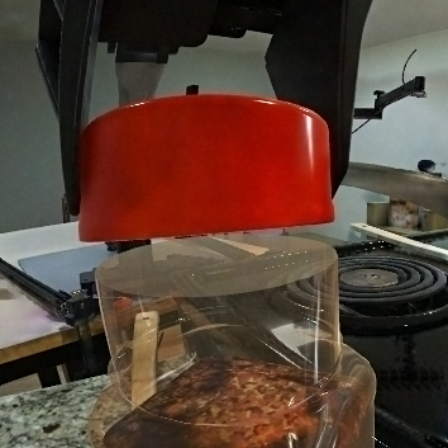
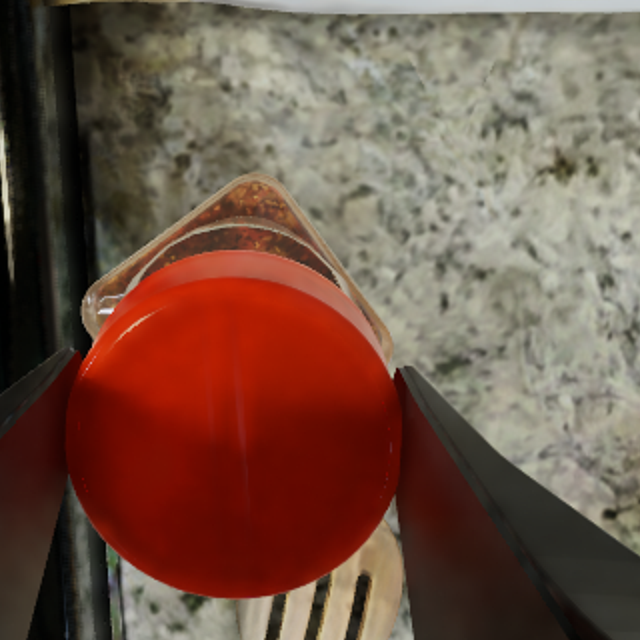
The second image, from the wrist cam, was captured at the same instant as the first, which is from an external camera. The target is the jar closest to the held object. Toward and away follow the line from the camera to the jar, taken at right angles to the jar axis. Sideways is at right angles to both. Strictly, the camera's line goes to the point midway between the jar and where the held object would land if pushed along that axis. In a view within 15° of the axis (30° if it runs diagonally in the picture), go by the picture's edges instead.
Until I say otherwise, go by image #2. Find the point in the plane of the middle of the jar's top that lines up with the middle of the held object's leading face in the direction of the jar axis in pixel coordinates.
[236, 393]
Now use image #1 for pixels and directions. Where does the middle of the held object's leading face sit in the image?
[207, 230]
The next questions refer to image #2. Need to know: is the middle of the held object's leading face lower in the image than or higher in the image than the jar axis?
lower
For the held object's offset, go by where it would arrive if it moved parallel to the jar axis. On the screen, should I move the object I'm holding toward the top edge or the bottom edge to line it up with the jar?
top
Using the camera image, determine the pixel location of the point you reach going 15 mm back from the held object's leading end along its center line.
[234, 431]
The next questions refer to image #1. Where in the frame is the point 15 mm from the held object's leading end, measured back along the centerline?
[204, 161]
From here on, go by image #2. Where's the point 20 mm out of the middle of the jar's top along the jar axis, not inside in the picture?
[237, 381]
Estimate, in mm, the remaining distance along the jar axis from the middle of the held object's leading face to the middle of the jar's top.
4.0 mm
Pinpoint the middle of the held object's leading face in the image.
[236, 398]
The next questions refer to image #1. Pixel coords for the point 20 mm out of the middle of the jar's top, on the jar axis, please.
[212, 155]
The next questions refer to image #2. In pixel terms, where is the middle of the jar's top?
[238, 359]
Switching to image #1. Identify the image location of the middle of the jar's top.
[215, 254]
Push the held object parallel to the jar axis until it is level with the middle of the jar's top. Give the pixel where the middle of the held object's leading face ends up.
[208, 248]
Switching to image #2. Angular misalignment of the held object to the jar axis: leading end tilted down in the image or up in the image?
up
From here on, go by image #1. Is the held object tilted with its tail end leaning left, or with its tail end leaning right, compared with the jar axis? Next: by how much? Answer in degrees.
1.4° left
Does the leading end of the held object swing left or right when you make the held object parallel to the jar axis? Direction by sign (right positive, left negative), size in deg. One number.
-1.4
